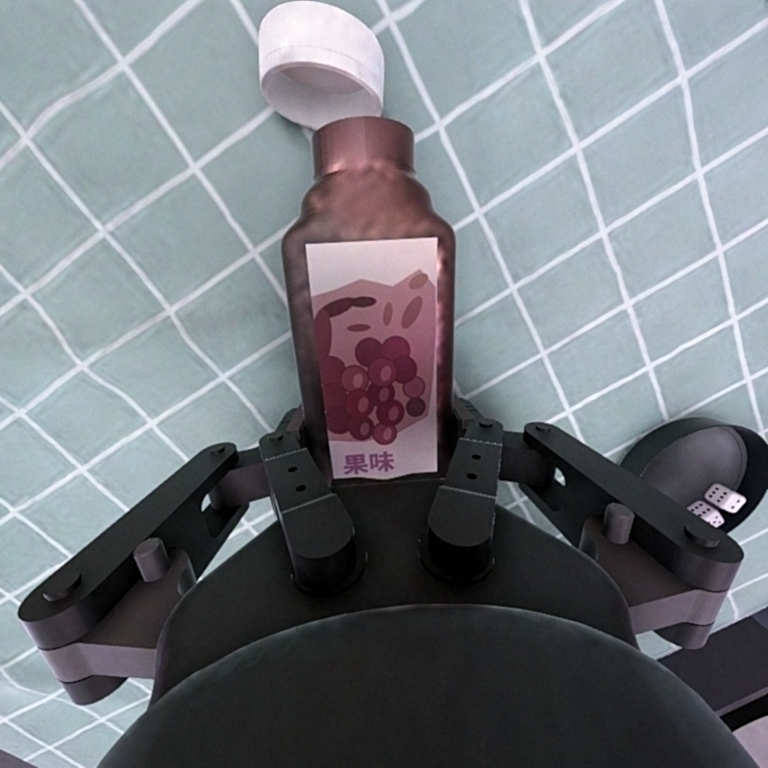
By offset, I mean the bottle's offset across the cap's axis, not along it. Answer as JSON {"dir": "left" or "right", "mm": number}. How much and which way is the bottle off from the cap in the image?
{"dir": "right", "mm": 13.9}

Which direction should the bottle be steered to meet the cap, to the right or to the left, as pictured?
It should be steered to the left.

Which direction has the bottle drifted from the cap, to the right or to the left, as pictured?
It has drifted to the right.

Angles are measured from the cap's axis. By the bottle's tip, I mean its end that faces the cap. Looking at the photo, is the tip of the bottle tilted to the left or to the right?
To the left.

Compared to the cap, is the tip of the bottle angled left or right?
Left.

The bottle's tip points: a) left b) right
a

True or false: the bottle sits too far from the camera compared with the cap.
False
